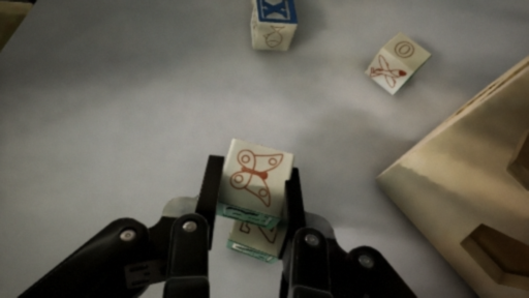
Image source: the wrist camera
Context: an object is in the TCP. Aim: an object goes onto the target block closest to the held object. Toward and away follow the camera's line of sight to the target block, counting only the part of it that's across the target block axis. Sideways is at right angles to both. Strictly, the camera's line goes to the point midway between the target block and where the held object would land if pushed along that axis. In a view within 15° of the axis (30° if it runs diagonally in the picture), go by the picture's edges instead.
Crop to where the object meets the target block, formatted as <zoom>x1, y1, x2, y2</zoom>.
<zoom>130, 78, 350, 298</zoom>
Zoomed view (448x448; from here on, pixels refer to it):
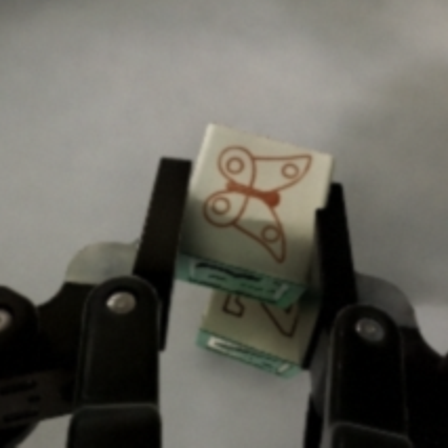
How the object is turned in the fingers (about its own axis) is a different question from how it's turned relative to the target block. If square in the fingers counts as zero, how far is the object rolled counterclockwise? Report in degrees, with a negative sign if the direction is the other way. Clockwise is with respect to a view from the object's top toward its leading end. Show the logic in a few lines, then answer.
Across its leading end, its midline runs from (188, 221) to (299, 251)
Square in the fingers, that would run from (186, 229) to (301, 244)
So it's rolled about 8° clockwise
So: -8
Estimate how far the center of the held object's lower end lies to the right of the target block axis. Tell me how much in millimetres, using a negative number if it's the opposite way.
-12.8
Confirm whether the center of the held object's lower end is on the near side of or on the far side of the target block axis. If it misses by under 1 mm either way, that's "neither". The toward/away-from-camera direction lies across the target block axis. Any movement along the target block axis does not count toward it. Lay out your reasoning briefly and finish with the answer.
Leading end at (244, 236), target block at (272, 291)
Gap along the axis ≈ 5.7 mm
Pushed straight on, it lands at (242, 242)
Its miss has a component of 29.0 px to the far side
Scale that way ≈ 3.72 px/mm
Offset = 29.0 / 3.72 = 7.8 mm
So: Far side
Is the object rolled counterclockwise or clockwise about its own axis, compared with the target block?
Counterclockwise
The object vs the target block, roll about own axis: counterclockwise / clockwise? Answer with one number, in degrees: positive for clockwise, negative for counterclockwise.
-5
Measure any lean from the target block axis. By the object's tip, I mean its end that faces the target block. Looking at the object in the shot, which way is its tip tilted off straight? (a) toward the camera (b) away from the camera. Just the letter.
b
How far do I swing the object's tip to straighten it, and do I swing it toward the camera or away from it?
2°, toward the camera
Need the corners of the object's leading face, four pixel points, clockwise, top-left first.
(204, 168), (311, 197), (287, 309), (171, 279)
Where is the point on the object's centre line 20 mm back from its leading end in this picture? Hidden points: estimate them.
(253, 213)
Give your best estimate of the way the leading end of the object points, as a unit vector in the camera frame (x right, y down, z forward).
[-0.15, 0.39, 0.91]
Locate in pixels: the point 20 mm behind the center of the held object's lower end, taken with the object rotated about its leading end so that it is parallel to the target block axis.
(253, 210)
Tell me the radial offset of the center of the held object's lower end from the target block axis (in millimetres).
15.0
